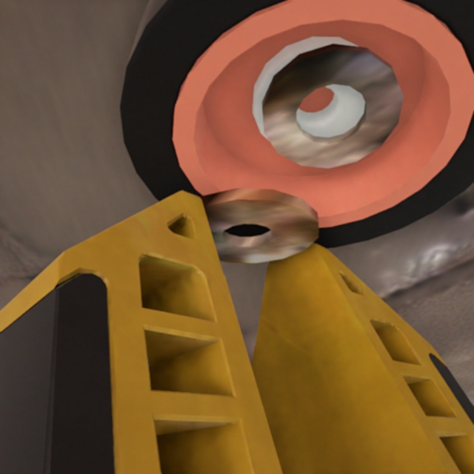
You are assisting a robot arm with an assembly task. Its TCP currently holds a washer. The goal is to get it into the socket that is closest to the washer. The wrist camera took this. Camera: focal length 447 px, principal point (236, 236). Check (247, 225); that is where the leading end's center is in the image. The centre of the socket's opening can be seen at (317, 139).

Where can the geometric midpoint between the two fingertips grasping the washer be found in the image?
(239, 228)
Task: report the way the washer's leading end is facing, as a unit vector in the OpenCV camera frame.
[-0.02, -0.90, 0.43]
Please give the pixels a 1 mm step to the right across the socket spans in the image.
5.6
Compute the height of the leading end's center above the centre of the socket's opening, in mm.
4.2 mm
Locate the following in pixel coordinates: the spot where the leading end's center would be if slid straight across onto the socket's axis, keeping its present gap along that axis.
(320, 154)
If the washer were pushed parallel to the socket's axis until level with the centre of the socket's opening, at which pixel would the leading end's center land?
(247, 211)
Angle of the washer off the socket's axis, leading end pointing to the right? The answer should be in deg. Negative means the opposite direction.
1
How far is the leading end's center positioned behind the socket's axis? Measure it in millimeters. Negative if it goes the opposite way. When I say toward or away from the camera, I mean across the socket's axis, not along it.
17.3
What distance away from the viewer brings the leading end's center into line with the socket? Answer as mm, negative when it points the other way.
-17.3
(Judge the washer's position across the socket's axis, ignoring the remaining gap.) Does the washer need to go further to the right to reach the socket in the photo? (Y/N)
Y
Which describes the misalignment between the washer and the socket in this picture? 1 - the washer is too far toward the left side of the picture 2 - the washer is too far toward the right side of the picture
1
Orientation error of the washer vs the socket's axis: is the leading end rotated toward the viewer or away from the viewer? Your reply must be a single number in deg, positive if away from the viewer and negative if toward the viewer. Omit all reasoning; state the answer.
-14
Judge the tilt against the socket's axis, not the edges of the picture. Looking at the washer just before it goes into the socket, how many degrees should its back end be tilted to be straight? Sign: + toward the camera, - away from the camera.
+14°
